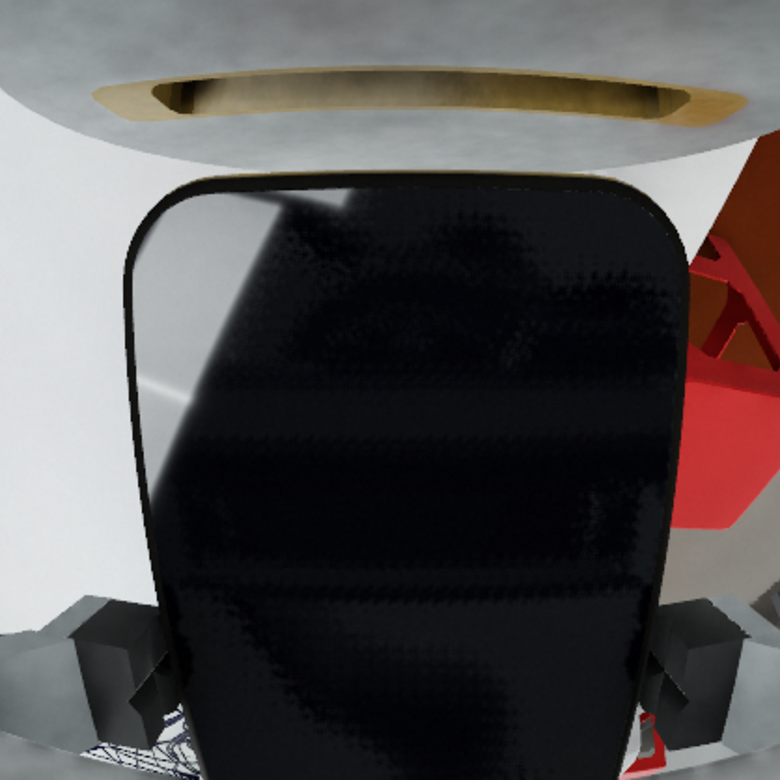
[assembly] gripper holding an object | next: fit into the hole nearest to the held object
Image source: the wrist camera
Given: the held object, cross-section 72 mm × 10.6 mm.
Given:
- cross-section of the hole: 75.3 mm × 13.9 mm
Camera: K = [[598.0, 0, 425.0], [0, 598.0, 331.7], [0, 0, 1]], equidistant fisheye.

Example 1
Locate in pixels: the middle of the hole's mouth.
(424, 89)
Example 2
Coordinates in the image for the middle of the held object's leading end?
(405, 172)
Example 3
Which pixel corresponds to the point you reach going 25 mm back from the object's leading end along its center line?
(405, 375)
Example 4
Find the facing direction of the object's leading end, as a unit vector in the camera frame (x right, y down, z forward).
[0.00, -0.99, -0.11]
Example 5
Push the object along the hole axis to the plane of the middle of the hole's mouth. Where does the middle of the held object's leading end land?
(405, 73)
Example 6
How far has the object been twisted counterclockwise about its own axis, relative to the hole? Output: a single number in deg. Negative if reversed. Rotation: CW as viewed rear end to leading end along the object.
1
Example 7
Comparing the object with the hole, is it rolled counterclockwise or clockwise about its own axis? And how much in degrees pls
Counterclockwise, 1°
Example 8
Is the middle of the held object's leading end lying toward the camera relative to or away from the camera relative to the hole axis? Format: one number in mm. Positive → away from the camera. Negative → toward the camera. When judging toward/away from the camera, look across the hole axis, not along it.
-6
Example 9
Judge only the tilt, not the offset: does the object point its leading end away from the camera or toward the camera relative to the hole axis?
Toward
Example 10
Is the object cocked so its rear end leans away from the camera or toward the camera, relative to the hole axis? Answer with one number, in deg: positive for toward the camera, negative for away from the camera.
-4
